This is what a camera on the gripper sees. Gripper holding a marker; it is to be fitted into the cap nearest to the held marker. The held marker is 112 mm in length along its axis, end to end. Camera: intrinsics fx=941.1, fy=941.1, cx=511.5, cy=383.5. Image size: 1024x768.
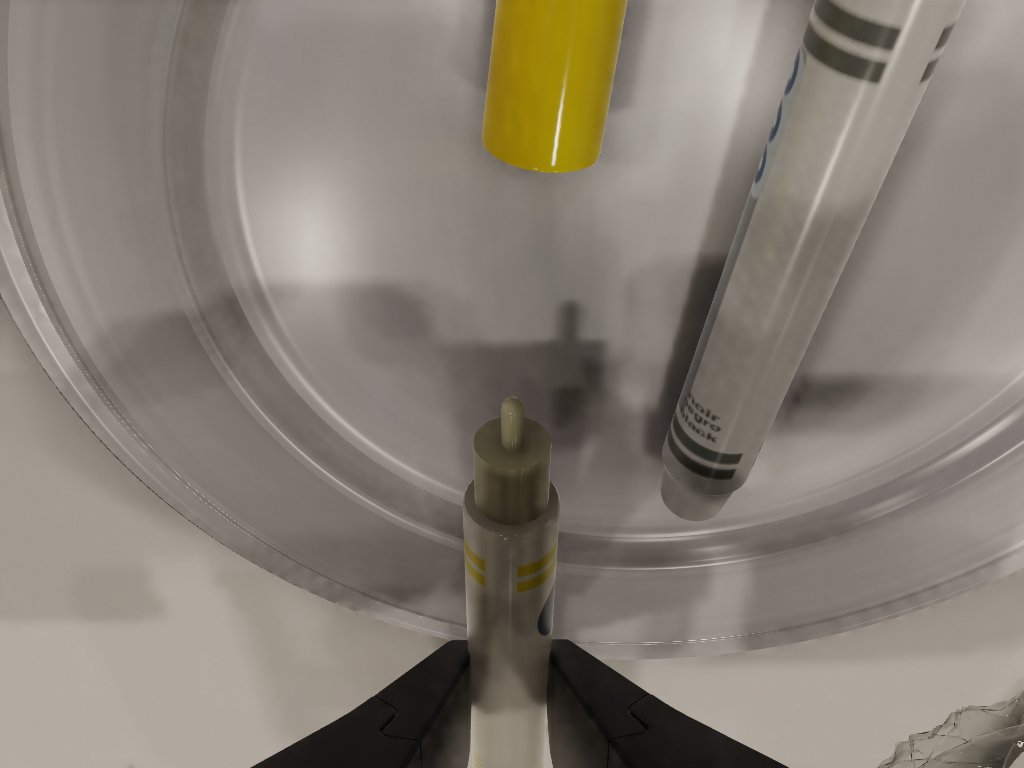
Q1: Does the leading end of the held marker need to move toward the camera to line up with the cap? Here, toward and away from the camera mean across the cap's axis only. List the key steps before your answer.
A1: Leading end at [513, 399], cap at [541, 145]
Gap along the axis ≈ 32.0 mm
Pushed straight in, it lands at [545, 182]
Its miss has a component of 35.7 px toward the camera
Scale that way ≈ 3.78 px/mm
Offset = 35.7 / 3.78 = 9.4 mm
=> No
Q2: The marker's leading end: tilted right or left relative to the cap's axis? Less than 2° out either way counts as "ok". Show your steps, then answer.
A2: Leading end at [513, 399]
50 mm back along its center line: [509, 624]
If it were straight, that would be at [478, 628]
The difference has a component of 30.6 px right
At about 5.98 px/mm, that's 30.6 / 5.98 = 5.1 mm
Its tail end leans asin(5.1 / 50) = 6° that way, so its leading end points left
=> Left
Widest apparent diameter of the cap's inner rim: 114 px
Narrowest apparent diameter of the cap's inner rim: 49 px
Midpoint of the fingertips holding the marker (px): [514, 657]
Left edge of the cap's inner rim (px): [483, 136]
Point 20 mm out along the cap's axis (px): [521, 284]
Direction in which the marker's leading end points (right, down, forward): [0.01, -0.77, -0.64]
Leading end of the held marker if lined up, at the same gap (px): [510, 356]
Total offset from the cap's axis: 9.5 mm
